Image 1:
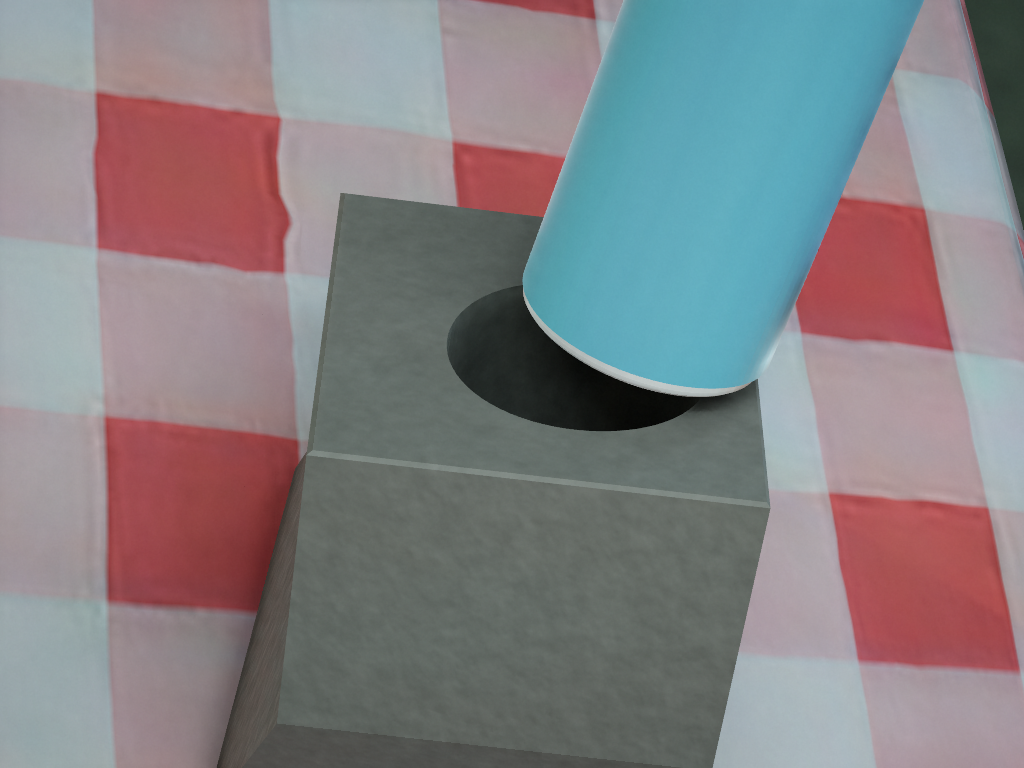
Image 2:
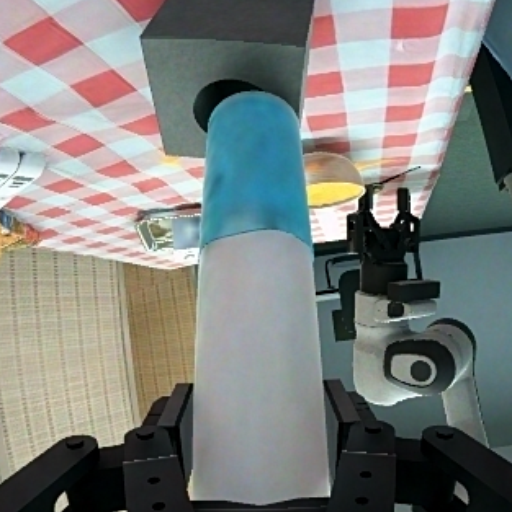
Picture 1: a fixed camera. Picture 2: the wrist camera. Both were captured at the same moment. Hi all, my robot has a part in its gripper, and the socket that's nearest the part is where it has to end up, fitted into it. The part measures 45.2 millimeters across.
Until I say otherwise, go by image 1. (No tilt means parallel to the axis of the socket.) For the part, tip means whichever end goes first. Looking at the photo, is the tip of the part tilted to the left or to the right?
To the left.
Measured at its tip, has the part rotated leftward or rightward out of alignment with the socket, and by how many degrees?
Leftward, 10°
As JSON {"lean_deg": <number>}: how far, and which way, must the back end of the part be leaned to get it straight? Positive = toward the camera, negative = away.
{"lean_deg": 4}
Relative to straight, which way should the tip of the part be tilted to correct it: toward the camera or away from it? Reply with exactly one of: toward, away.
away
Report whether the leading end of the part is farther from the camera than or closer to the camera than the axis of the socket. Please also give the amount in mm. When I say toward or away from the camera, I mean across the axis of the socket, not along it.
1 mm farther
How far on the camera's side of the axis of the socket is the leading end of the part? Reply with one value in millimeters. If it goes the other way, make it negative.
-1
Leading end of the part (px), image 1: [639, 331]
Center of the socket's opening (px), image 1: [576, 355]
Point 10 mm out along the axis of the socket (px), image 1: [585, 307]
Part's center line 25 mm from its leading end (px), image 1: [687, 209]
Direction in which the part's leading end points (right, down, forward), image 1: [-0.30, 0.82, 0.49]
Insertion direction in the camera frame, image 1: [-0.13, 0.82, 0.56]
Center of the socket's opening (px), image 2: [235, 114]
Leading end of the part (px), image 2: [253, 123]
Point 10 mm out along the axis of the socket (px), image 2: [232, 126]
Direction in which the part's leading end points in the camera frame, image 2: [-0.03, -0.91, 0.41]
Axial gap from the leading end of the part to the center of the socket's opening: 6 mm
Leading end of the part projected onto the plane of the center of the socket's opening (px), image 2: [255, 115]
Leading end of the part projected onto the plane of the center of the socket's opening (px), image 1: [633, 361]
